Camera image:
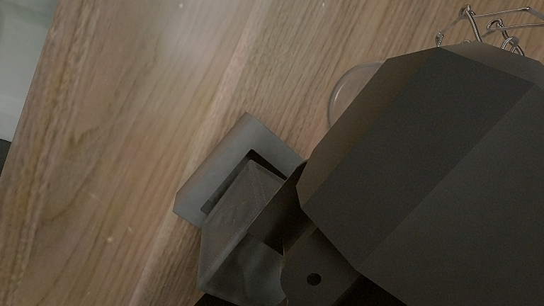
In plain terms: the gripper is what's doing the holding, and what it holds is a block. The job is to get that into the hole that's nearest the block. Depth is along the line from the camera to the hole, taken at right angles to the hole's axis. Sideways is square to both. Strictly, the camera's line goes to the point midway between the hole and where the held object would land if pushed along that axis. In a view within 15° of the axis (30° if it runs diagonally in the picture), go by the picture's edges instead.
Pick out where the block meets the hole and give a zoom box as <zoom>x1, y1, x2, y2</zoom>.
<zoom>130, 90, 340, 300</zoom>
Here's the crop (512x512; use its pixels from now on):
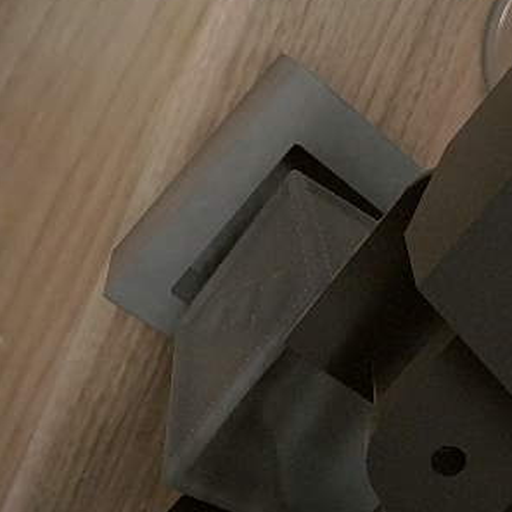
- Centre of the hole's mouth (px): [305, 270]
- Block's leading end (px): [315, 292]
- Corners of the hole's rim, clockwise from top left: [296, 141], [429, 250], [313, 386], [168, 291]
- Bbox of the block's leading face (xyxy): [175, 166, 447, 399]
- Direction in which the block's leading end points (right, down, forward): [-0.18, -0.35, 0.92]
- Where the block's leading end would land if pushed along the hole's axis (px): [305, 272]
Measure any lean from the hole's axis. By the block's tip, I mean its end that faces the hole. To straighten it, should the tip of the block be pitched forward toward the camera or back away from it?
The tip should be pitched back away from the camera.
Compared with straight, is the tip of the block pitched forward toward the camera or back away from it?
The tip is pitched forward toward the camera.
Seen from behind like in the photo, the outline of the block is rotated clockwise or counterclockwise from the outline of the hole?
counterclockwise
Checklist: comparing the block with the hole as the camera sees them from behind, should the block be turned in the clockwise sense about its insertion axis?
Yes
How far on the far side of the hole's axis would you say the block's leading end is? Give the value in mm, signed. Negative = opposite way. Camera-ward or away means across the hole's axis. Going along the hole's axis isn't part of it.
+0.7
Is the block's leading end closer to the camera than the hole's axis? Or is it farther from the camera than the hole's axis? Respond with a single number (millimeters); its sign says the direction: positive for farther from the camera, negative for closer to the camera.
+0.7
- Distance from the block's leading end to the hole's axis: 0.7 mm
